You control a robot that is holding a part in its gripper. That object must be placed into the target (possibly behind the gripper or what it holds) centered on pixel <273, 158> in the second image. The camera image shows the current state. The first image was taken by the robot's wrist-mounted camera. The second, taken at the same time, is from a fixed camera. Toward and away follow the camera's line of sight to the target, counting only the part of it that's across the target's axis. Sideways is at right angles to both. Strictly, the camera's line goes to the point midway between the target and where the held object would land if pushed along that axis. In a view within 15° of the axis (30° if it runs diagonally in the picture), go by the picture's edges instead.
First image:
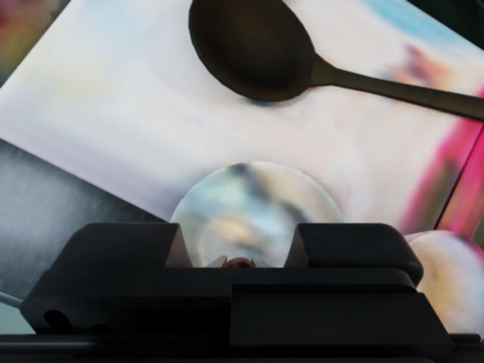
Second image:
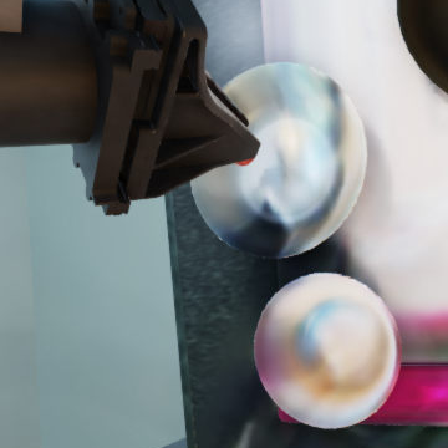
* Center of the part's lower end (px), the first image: (238, 273)
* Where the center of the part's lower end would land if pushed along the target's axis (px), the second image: (245, 150)
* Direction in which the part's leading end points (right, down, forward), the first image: [-0.14, -0.03, 0.99]
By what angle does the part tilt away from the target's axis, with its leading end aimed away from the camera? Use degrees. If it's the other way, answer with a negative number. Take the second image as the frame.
-2.8
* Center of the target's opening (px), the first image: (262, 251)
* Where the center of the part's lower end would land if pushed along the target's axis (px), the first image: (238, 272)
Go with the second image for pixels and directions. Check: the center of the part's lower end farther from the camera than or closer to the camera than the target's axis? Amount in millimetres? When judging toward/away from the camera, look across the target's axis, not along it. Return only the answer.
18.7 mm farther
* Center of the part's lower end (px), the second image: (243, 148)
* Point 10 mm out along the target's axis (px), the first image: (266, 255)
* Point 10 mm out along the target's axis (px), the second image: (267, 154)
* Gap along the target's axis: 3.1 mm
